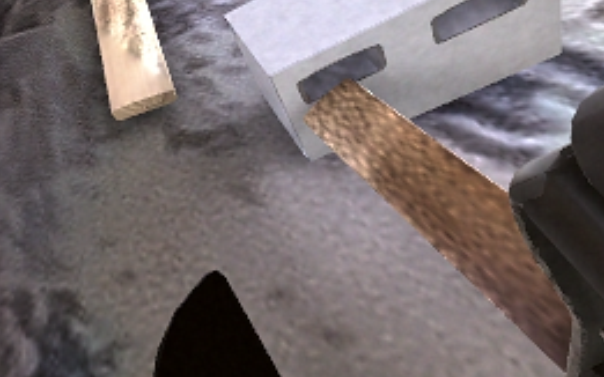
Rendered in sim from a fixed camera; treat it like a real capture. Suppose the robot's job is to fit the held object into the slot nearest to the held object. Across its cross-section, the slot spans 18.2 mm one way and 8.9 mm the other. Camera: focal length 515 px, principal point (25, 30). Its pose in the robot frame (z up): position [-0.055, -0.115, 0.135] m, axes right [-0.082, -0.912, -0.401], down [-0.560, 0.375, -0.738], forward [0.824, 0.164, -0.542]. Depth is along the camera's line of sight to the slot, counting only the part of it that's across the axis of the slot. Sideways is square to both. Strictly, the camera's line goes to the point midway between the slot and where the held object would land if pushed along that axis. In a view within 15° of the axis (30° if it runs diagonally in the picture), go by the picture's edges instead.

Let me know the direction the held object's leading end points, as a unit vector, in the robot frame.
[0.99, 0.12, -0.09]

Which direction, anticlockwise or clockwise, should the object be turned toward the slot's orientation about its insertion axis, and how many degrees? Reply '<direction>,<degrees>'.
clockwise,18

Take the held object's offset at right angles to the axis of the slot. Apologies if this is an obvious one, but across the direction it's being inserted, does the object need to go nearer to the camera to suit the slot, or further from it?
nearer

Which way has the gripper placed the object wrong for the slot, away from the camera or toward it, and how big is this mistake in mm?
Away from the camera, 4.5 mm.

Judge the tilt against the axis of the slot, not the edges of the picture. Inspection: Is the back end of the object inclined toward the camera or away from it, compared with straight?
The back end is inclined 2° toward the camera.

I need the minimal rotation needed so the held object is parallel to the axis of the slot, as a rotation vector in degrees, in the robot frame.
[0, -5, -7]

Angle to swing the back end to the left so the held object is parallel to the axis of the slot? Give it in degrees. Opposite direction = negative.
+8

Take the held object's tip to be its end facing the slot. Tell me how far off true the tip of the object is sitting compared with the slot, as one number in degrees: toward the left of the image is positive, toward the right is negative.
8°

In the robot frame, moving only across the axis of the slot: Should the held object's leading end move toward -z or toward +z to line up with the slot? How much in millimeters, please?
+z, 6.5 mm

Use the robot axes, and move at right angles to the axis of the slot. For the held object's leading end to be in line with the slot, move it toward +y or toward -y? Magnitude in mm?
-y, 4.3 mm

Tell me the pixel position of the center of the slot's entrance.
(341, 74)

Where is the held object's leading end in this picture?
(329, 102)

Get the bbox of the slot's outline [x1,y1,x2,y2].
[302, 49, 380, 99]

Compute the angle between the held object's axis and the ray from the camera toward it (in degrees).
52 degrees

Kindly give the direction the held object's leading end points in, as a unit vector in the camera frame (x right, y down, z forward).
[-0.16, -0.44, 0.88]

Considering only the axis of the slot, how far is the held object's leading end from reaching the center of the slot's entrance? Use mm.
1.6 mm

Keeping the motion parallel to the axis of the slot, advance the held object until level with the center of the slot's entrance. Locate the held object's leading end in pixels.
(325, 98)

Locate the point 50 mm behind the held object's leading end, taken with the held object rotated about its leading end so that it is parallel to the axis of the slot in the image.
(498, 303)

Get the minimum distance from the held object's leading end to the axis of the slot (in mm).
7.8 mm

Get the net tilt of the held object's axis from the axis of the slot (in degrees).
9 degrees
